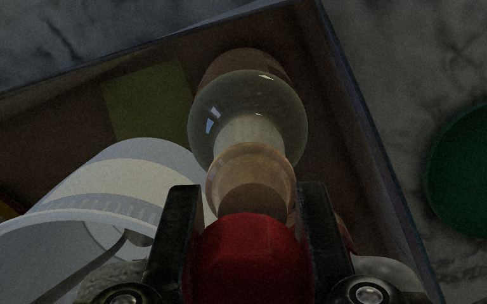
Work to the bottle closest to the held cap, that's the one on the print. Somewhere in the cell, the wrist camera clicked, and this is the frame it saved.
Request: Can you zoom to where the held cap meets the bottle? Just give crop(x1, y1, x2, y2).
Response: crop(160, 124, 340, 304)
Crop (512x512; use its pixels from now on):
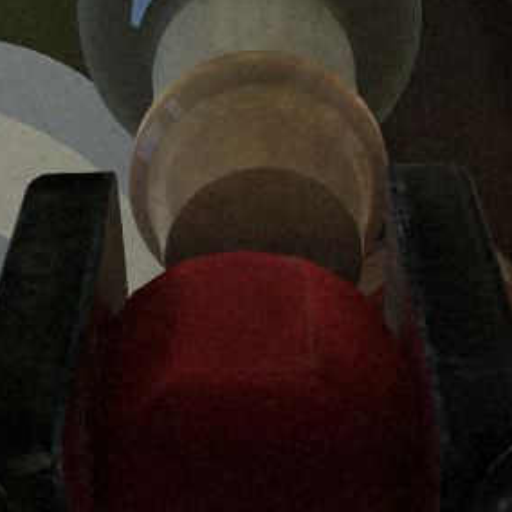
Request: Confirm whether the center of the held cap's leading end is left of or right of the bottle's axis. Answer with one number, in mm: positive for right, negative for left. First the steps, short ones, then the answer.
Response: Leading end at [249, 382], bottle at [263, 260]
Gap along the axis ≈ 17.3 mm
Pushed straight on, it lands at [245, 287]
Its miss has a component of 19.1 px left
Scale that way ≈ 11.3 px/mm
Offset = 19.1 / 11.3 = 1.7 mm
Answer: -1.7
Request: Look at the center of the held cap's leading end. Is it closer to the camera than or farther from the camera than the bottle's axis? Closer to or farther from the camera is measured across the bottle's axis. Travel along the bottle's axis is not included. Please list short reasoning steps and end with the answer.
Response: Leading end at [249, 382], bottle at [263, 260]
Gap along the axis ≈ 17.3 mm
Pushed straight on, it lands at [245, 287]
Its miss has a component of 26.5 px farther from the camera
Scale that way ≈ 10.39 px/mm
Offset = 26.5 / 10.39 = 2.6 mm
Answer: Farther
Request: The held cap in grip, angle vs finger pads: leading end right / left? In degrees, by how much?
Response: 0 deg
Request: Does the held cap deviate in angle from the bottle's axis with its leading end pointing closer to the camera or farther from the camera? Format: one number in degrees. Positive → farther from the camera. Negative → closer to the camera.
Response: -8
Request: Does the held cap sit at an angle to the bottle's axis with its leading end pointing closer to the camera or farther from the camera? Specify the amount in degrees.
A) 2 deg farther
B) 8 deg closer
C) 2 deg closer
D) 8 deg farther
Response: B
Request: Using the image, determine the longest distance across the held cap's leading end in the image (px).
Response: 307
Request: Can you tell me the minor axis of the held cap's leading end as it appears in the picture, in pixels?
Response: 253
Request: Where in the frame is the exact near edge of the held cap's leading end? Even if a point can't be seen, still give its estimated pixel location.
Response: [241, 248]
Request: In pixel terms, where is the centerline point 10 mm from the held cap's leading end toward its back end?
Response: [249, 466]
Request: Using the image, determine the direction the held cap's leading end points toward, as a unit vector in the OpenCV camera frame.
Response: [0.00, -0.41, 0.91]
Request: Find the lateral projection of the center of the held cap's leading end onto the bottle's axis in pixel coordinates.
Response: [269, 351]
